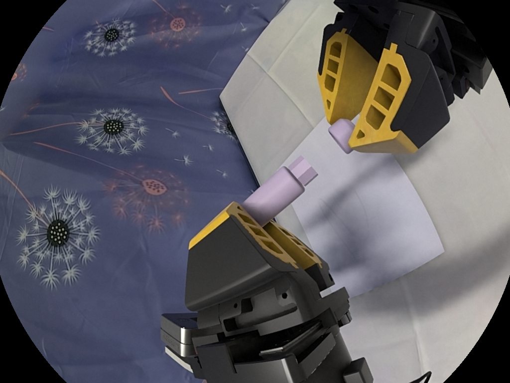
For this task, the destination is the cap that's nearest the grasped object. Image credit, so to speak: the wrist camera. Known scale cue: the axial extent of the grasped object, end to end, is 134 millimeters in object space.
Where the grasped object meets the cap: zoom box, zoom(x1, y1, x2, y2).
zoom(250, 110, 380, 240)
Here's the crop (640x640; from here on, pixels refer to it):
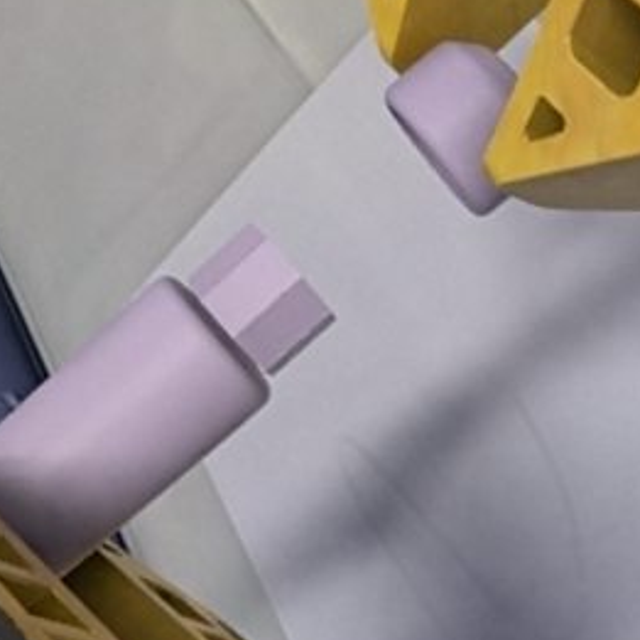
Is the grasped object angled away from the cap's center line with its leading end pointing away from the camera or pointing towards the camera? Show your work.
Leading end at [294, 269]
50 mm back along its center line: [19, 514]
If it were straight, that would be at [22, 483]
The difference has a component of 25.6 px towards the camera
At about 3.46 px/mm, that's 25.6 / 3.46 = 7.4 mm
Its back end leans asin(7.4 / 50) = 9° that way, so its leading end points away from the camera
Answer: away
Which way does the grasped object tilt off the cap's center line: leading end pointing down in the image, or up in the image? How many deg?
4° up
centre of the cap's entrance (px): [430, 157]
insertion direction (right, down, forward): [0.69, -0.58, -0.43]
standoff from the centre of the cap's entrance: 23.3 mm
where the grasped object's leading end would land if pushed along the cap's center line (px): [434, 156]
